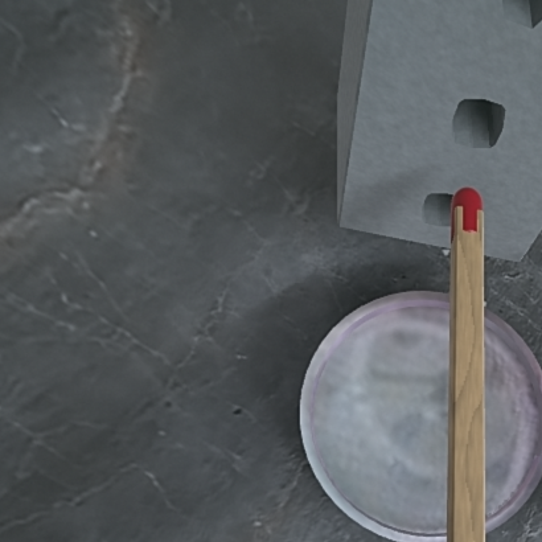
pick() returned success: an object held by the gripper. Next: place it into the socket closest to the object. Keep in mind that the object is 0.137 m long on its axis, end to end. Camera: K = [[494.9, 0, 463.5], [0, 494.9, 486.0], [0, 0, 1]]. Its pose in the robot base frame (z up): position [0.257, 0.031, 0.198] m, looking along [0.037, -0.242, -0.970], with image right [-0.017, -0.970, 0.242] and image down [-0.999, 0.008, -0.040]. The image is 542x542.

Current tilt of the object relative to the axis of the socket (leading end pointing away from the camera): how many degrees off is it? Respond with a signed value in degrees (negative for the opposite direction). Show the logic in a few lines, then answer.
If it were straight, the object would be seen about 46° from end-on
It's seen about 44° from end-on
Its tail end leans 46 - 44 = 2° closer to the camera, so its leading end points farther from the camera
=> 2
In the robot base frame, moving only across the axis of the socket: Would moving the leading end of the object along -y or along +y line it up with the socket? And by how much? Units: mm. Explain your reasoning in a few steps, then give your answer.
Move right ≈ 3.7 mm, along [0.05, -0.95, 0.31]
Move farther from the camera ≈ -0.7 mm, along [-0.19, -0.31, -0.93]
y: 3.7 × -0.95 + -0.7 × -0.31 = -3.3 mm
=> -y, 3.3 mm
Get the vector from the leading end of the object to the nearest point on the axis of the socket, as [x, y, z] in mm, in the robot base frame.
[0.3, -3.3, 1.8]
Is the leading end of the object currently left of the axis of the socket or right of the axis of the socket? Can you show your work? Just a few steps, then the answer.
Leading end at [467, 192], socket at [477, 124]
Gap along the axis ≈ 18.1 mm
Pushed straight in, it lands at [462, 129]
Its miss has a component of 15.6 px left
Scale that way ≈ 4.18 px/mm
Offset = 15.6 / 4.18 = 3.7 mm
=> left
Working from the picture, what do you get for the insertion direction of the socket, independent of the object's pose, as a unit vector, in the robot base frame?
[0.98, -0.01, -0.20]
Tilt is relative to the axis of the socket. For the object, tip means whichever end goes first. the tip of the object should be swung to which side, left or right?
left
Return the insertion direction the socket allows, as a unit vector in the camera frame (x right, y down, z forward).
[-0.06, -0.97, 0.23]
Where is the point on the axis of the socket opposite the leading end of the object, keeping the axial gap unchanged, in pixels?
[482, 188]
